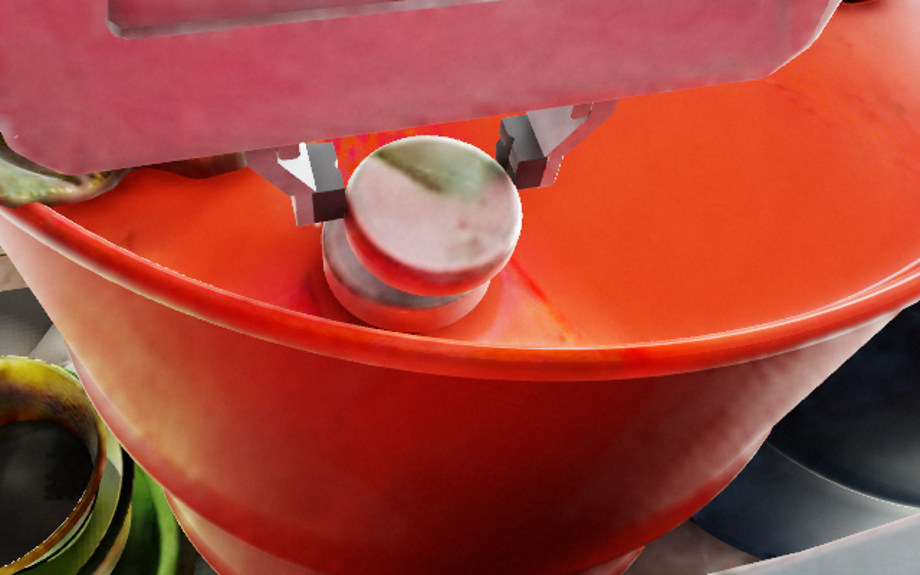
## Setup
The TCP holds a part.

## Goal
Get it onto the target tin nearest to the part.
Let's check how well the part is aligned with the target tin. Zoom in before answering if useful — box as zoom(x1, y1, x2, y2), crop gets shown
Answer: zoom(240, 30, 610, 400)
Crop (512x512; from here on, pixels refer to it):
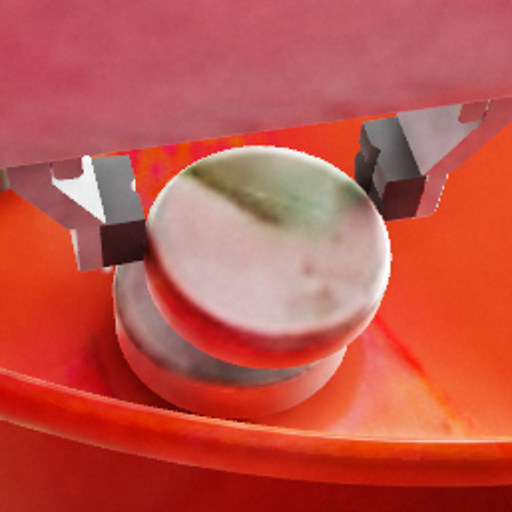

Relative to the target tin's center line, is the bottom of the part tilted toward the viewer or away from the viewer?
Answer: Away

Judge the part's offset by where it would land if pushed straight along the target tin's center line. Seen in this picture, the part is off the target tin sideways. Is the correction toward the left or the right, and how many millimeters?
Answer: Toward the left, 6.2 mm

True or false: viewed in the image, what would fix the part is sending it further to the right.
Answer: False

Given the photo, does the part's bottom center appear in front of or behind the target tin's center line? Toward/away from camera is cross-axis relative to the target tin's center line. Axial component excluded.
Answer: In front

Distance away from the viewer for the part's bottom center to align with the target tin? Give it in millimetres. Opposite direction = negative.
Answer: +1.6

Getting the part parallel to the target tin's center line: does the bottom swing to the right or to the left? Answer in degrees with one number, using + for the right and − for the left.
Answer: +1.6
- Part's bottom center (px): (265, 263)
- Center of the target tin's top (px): (236, 284)
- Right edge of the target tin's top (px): (357, 296)
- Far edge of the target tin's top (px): (245, 191)
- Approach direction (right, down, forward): [-0.09, 0.53, 0.85]
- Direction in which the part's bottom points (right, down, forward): [-0.12, 0.46, 0.88]
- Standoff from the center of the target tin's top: 11.5 mm
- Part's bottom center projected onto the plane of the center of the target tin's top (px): (262, 292)
